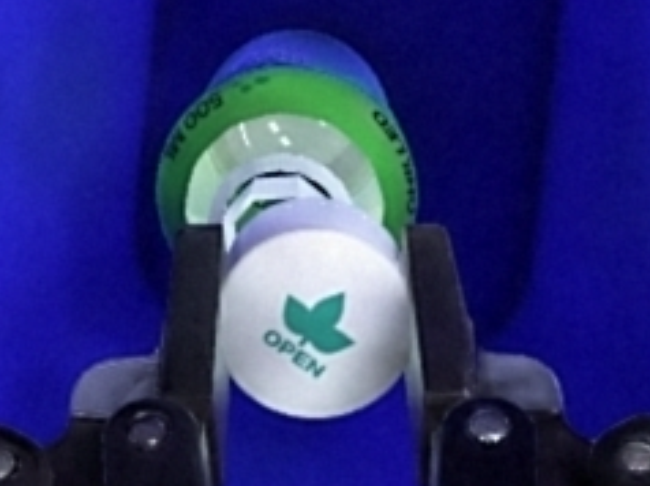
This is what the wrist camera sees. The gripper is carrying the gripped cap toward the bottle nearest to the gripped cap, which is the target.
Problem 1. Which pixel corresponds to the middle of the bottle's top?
[279, 247]
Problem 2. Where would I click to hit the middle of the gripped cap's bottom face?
[313, 285]
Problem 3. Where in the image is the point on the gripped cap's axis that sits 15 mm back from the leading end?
[314, 314]
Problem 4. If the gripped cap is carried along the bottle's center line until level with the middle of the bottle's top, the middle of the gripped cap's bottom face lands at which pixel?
[314, 221]
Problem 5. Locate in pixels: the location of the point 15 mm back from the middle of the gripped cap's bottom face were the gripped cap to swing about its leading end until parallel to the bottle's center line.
[313, 312]
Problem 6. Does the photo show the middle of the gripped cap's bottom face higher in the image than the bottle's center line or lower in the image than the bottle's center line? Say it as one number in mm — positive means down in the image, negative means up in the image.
-5.4
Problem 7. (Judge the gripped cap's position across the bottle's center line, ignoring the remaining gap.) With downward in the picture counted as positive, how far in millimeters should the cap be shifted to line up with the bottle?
+5.4 mm
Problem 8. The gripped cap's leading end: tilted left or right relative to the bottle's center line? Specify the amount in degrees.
1 deg left
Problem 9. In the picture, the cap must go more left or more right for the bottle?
More left
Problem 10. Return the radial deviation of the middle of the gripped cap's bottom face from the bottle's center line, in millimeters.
9.0
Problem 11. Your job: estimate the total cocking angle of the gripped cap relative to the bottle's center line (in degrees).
1
